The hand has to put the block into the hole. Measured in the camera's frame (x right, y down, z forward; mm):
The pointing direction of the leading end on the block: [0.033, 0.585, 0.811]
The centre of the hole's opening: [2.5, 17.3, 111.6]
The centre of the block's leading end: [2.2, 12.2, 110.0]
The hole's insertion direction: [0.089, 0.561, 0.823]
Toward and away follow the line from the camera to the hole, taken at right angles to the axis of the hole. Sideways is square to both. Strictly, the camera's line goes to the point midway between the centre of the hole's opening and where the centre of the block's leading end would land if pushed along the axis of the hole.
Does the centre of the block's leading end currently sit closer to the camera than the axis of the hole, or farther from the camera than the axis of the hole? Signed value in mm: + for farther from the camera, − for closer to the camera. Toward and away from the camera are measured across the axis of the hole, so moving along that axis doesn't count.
3
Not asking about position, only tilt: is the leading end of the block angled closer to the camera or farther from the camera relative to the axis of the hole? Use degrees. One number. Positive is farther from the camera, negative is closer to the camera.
-1
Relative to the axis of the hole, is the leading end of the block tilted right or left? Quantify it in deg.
left, 3°
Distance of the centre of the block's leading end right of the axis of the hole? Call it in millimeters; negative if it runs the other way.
1
